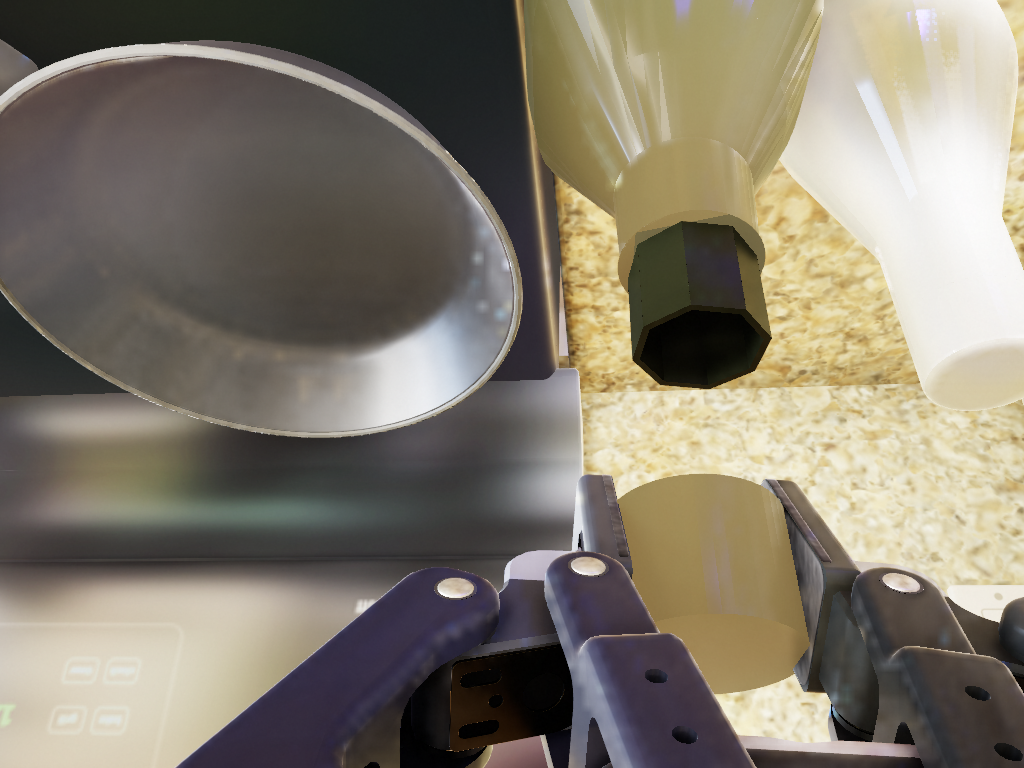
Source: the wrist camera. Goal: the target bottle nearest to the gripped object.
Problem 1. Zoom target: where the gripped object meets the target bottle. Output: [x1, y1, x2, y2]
[350, 220, 880, 750]
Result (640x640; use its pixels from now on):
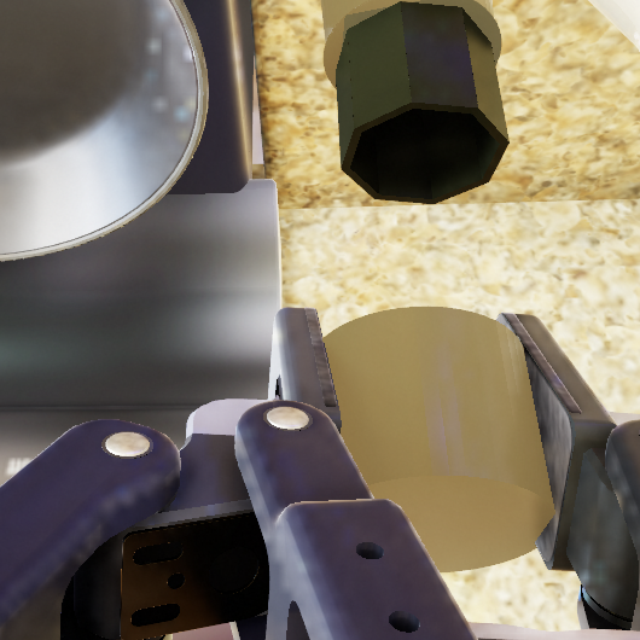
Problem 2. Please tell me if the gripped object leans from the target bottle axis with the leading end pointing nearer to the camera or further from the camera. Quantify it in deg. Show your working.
If it were straight, the gripped object would be seen about 63° from end-on
It's seen about 59° from end-on
Its back end leans 63 - 59 = 4° nearer to the camera, so its leading end points further from the camera
=> further, 4 degrees
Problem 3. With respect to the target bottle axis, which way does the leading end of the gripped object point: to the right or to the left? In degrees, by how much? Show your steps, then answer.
Leading end at x=414, y=364
20 mm back along its center line: x=428, y=489
If it were straight, that would be at x=426, y=493
The difference has a component of 2.2 px to the right
At about 7.4 px/mm, that's 2.2 / 7.4 = 0.3 mm
Its back end leans asin(0.3 / 20) = 1° that way, so its leading end points to the left
=> left, 1 degree
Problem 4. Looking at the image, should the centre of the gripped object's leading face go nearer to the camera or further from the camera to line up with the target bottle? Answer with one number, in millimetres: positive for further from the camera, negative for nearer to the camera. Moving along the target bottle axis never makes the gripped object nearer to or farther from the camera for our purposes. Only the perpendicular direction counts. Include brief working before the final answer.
Leading end at x=414, y=364, target bottle at x=423, y=156
Gap along the axis ≈ 31.8 mm
Pushed straight on, it lands at x=398, y=195
Its miss has a component of 36.1 px further from the camera
Scale that way ≈ 3.71 px/mm
Offset = 36.1 / 3.71 = 9.7 mm
=> -9.7
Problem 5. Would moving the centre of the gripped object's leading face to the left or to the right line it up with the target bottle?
right
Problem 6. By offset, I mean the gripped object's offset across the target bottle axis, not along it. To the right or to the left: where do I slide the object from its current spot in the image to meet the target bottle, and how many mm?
To the right, 4.7 mm
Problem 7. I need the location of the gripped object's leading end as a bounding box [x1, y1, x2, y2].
[307, 303, 524, 416]
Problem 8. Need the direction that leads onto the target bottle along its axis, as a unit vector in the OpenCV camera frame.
[0.04, -0.80, 0.60]
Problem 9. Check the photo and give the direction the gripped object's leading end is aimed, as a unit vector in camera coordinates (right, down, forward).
[0.04, -0.76, 0.65]
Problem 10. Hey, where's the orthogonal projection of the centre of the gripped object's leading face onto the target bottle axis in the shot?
x=443, y=329
